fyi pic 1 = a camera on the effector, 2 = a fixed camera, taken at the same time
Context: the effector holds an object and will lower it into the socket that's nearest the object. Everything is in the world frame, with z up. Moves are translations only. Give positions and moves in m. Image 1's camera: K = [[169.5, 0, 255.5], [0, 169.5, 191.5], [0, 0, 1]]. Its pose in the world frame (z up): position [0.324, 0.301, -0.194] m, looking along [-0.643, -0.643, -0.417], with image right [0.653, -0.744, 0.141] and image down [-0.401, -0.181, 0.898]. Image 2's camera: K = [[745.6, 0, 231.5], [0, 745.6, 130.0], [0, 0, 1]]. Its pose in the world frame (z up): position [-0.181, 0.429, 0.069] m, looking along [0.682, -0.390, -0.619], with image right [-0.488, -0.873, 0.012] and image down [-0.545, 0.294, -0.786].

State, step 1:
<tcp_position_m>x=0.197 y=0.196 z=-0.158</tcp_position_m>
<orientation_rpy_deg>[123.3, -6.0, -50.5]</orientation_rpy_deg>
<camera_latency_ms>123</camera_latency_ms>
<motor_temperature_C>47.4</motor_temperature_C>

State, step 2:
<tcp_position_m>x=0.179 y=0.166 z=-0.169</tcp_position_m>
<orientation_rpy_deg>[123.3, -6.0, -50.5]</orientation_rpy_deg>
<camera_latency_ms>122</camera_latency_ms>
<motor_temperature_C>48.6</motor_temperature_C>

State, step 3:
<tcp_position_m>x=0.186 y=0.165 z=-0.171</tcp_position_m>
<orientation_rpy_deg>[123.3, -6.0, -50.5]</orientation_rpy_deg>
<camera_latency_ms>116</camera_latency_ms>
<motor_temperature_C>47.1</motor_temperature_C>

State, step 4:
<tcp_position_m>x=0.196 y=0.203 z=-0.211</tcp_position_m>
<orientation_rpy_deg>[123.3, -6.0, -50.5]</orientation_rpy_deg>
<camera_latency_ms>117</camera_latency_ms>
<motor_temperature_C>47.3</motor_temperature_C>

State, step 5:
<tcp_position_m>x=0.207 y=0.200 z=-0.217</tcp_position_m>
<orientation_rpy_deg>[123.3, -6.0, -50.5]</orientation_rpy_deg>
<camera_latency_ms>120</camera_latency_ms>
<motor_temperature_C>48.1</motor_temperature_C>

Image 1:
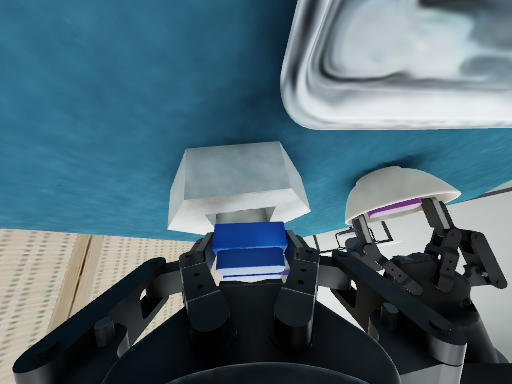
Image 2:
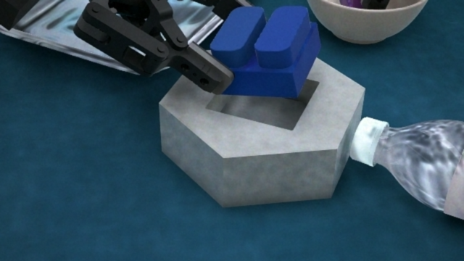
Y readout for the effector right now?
0.200 m

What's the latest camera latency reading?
120 ms

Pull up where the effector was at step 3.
x=0.186 y=0.165 z=-0.171
